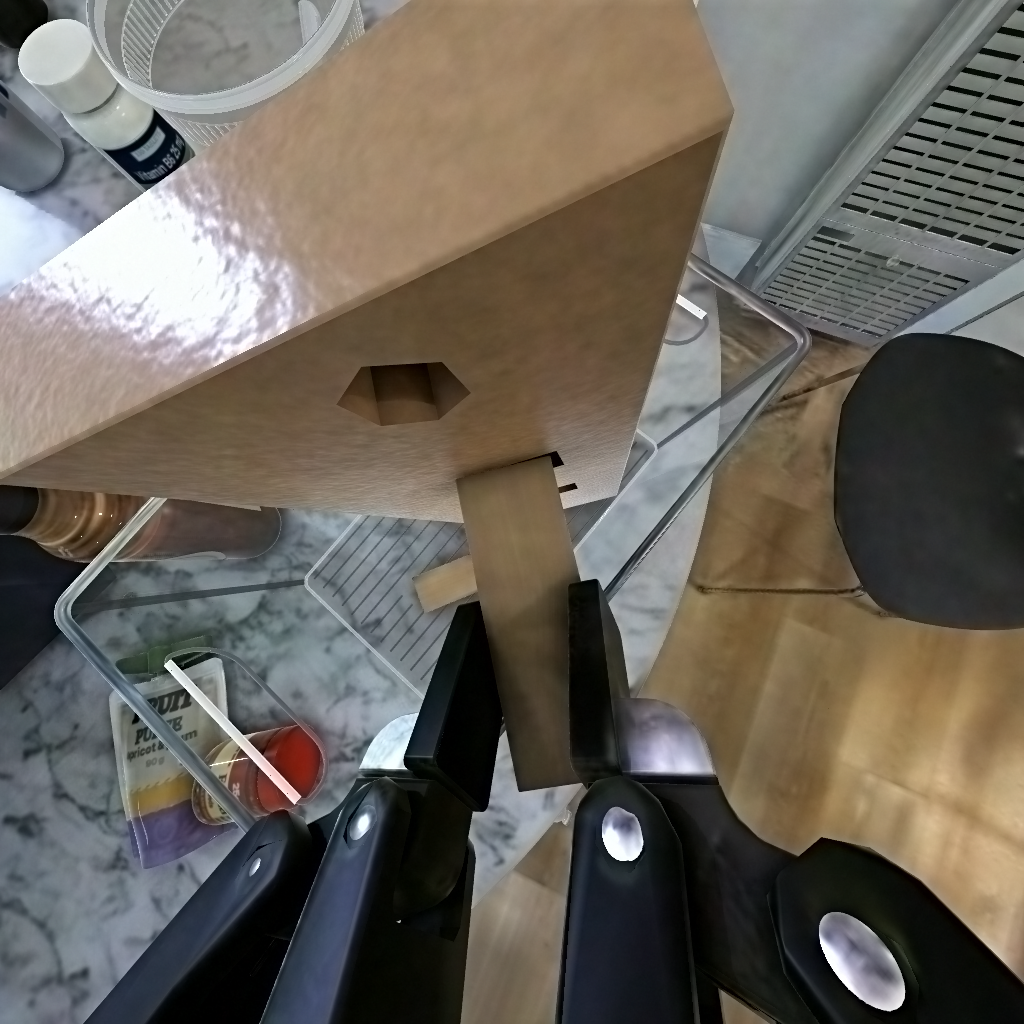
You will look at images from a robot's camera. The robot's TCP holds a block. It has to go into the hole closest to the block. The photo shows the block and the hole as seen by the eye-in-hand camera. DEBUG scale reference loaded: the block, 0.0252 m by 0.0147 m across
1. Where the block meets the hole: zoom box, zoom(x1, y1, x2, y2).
zoom(190, 310, 670, 790)
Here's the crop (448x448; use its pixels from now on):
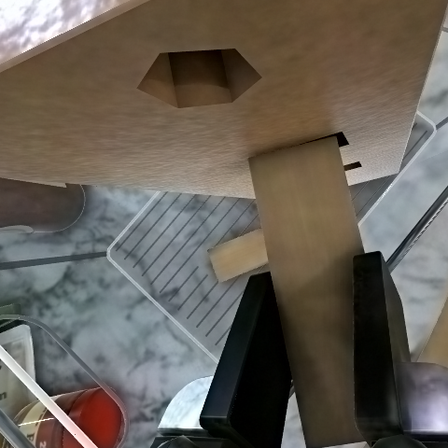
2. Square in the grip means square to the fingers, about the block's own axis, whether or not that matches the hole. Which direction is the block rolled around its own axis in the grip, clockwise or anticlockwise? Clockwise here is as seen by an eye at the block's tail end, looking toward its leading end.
clockwise
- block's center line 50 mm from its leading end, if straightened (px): (334, 325)
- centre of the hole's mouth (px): (302, 151)
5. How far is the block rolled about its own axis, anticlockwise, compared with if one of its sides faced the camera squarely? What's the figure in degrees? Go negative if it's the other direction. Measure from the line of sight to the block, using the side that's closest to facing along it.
5
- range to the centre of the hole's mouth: 9.7 cm
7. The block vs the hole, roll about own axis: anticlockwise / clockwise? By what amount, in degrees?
clockwise, 8°
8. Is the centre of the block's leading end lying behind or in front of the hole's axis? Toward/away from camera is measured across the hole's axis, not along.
in front
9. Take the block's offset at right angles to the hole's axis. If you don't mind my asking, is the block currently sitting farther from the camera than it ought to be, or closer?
closer
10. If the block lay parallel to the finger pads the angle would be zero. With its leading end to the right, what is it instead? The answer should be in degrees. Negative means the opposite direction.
1
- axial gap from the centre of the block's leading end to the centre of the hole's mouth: 0.9 mm
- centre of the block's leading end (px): (294, 152)
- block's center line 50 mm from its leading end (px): (333, 325)
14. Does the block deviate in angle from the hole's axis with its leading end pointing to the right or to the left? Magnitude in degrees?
0°
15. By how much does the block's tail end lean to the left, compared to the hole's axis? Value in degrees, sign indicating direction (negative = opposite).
0
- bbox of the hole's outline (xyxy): [250, 131, 349, 166]
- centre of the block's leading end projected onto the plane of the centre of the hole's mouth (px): (294, 149)
